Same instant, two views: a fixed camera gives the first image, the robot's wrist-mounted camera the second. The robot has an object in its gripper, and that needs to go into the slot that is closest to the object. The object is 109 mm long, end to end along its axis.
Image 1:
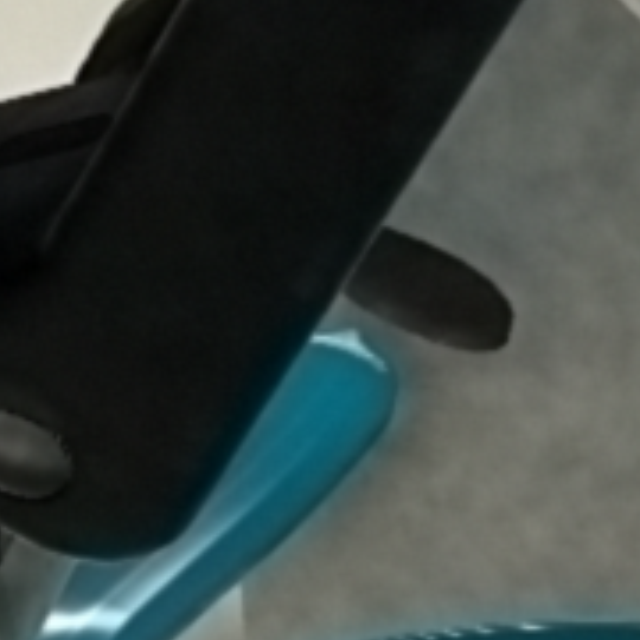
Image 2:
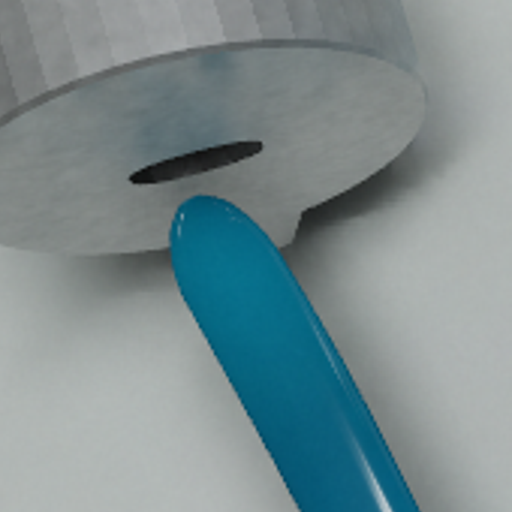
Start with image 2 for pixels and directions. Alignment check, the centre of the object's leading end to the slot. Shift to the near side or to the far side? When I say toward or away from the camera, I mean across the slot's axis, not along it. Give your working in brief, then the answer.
Image 2: leading end at [191, 201], slot at [196, 162]
Image 1: leading end at [353, 344], slot at [414, 286]
Let g be the gap along the axis, d the offset away from image 2's camera, and s the offset to the right in image 2
s ≈ -1.7 mm
In image 2 it looks 3.8 mm out along the axis: 0.93 g + 0.36 d = 3.8
In image 1 it looks 1.6 mm across the axis (down is positive): 0.64 d + 0.77 s = 1.6
Solving: g = 2.3 mm, d = 4.5 mm
=> Near side
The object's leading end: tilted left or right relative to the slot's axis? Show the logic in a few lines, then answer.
Leading end at [191, 201]
30 mm back along its center line: [320, 441]
If it were straight, that would be at [267, 461]
The difference has a component of 56.0 px right
At about 9.26 px/mm, that's 56.0 / 9.26 = 6.0 mm
Its tail end leans asin(6.0 / 30) = 12° that way, so its leading end points left
=> Left
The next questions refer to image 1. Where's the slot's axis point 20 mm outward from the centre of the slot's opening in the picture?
[237, 370]
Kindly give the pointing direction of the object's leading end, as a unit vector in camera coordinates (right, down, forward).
[0.45, -0.38, 0.81]
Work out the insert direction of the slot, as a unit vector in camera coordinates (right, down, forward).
[0.62, -0.29, 0.73]
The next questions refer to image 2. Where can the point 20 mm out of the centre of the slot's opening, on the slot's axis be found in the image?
[248, 340]
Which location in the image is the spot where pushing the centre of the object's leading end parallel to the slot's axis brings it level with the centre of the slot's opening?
[185, 181]
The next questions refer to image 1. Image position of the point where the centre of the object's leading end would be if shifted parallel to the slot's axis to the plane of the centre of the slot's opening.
[372, 334]
